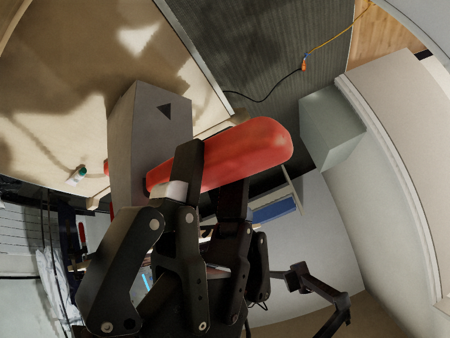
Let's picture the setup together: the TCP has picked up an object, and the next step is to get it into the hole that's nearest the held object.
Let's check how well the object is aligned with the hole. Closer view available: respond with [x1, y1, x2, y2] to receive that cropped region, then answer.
[130, 40, 340, 250]
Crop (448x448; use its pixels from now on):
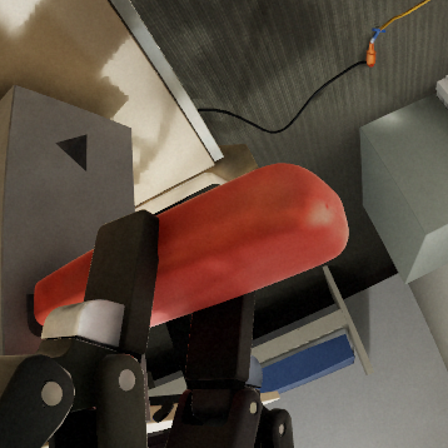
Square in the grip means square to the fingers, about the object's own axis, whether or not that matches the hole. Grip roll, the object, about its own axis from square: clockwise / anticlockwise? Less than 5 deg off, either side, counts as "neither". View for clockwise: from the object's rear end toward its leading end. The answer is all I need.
Anticlockwise
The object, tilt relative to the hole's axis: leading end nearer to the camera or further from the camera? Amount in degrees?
Nearer, 2 deg
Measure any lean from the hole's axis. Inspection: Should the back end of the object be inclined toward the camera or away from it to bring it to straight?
The back end should be inclined 2° toward the camera.
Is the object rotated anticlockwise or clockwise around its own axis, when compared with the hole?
Clockwise
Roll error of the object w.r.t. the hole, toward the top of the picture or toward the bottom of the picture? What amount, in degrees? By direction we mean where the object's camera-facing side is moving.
Up, 8 deg
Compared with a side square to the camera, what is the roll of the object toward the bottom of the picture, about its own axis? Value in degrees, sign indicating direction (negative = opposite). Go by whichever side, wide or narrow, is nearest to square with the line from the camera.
-29
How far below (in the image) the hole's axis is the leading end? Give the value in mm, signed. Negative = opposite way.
+0.2
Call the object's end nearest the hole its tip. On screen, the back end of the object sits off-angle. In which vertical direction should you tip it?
Down
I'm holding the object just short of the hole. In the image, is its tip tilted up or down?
Down
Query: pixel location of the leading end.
[81, 311]
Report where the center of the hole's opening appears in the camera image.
[79, 311]
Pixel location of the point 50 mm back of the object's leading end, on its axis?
[171, 271]
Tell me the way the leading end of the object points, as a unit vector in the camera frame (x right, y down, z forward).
[-0.75, 0.30, 0.58]
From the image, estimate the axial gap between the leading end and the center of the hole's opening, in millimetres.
2.0 mm
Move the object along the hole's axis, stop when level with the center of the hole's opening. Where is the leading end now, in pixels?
[79, 311]
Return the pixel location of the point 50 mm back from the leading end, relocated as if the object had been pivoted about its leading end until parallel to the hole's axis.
[171, 290]
